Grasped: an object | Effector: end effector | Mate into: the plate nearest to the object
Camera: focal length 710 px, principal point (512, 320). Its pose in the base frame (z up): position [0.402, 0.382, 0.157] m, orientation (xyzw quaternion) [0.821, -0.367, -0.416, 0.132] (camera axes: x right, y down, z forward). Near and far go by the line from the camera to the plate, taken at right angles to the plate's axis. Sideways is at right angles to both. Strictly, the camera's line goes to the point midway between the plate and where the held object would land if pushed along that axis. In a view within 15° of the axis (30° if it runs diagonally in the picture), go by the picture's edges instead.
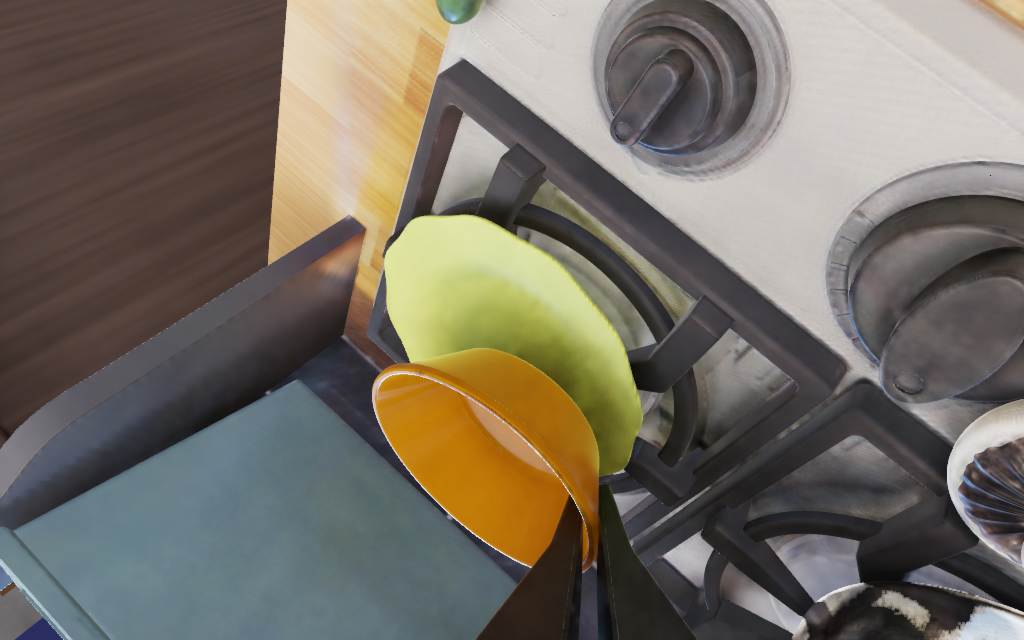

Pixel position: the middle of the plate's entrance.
(497, 360)
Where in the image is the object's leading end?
(526, 413)
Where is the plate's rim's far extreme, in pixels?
(453, 409)
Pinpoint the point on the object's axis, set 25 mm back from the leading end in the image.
(477, 472)
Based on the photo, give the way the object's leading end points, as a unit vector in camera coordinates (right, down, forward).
[0.58, -0.61, 0.54]
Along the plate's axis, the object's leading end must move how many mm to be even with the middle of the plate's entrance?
6 mm
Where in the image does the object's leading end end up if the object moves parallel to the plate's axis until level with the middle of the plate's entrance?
(538, 401)
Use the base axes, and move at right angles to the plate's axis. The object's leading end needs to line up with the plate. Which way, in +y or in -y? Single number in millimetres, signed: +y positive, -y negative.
18
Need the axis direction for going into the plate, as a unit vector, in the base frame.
[0.00, 0.00, -1.00]
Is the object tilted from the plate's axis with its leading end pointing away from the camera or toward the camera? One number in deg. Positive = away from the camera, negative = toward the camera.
-6
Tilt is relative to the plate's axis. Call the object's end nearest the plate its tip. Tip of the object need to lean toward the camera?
No
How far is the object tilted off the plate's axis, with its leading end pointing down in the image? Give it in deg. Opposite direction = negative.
-4
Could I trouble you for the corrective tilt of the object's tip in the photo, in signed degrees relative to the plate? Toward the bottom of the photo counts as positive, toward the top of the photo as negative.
+4°
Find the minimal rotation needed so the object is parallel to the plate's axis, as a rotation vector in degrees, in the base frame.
[-3, 6, 0]
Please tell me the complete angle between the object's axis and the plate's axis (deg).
7 degrees
